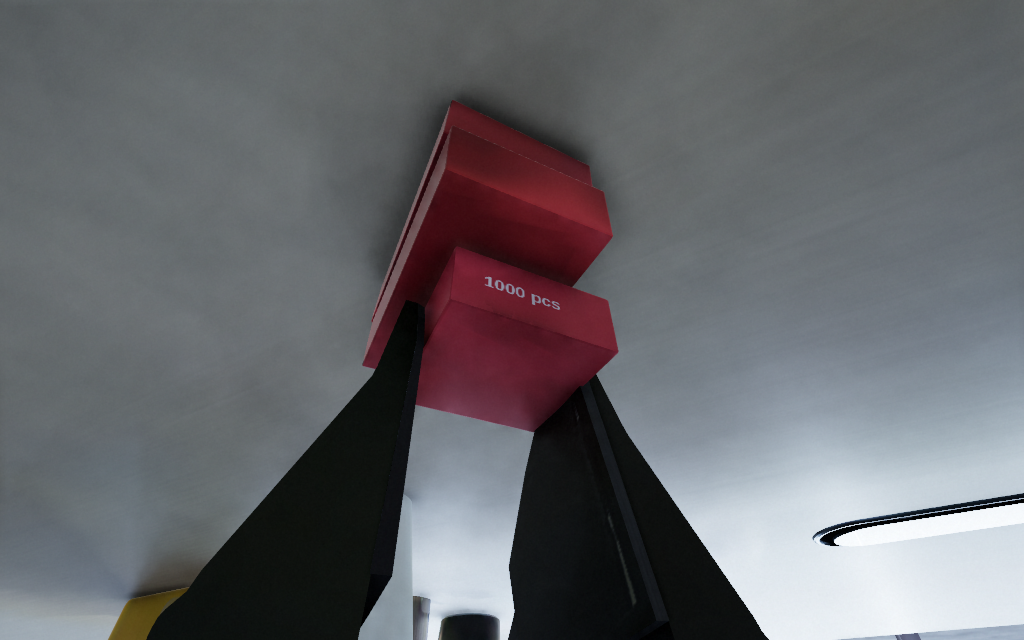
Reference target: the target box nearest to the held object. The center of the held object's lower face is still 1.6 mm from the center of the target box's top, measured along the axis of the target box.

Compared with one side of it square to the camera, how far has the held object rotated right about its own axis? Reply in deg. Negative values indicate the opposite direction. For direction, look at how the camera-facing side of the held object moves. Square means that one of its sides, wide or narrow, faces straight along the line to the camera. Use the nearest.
+25

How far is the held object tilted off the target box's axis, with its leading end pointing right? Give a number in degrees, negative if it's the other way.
0

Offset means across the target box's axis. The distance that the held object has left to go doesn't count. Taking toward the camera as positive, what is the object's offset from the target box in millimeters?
-3.5 mm

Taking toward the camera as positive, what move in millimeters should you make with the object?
3.5 mm
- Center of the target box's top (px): (469, 311)
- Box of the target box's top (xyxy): [360, 165, 614, 397]
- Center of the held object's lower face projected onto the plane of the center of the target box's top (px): (500, 321)
